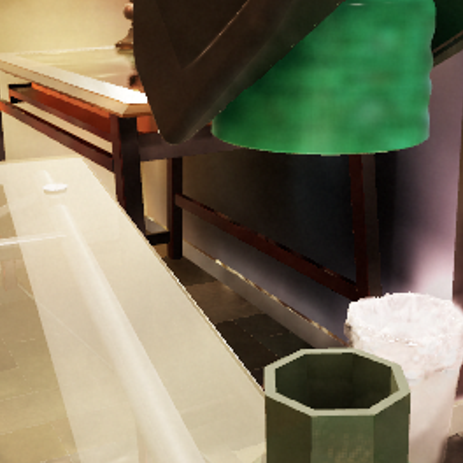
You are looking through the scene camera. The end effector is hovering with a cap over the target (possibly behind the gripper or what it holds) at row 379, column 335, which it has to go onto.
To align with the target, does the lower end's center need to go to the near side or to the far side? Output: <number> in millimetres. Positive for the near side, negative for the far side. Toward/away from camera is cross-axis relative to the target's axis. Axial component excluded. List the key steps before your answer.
Lower end at [319, 133], target at [335, 379]
Gap along the axis ≈ 33.6 mm
Pushed straight on, it lands at [317, 386]
Its miss has a component of 7.8 px to the near side
Scale that way ≈ 3.56 px/mm
Offset = 7.8 / 3.56 = 2.2 mm
Answer: -2.2
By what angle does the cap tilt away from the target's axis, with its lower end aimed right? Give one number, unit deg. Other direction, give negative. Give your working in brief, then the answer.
Lower end at [319, 133]
10 mm back along its center line: [321, 47]
If it were straight, that would be at [319, 47]
The difference has a component of 2.2 px right
At about 8.7 px/mm, that's 2.2 / 8.7 = 0.3 mm
Its top leans asin(0.3 / 10) = 2° that way, so its lower end points left
Answer: -2
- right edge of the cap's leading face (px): [428, 136]
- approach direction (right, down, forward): [0.02, 0.95, 0.31]
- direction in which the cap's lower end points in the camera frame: [-0.01, 0.95, 0.30]
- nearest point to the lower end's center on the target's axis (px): [338, 130]
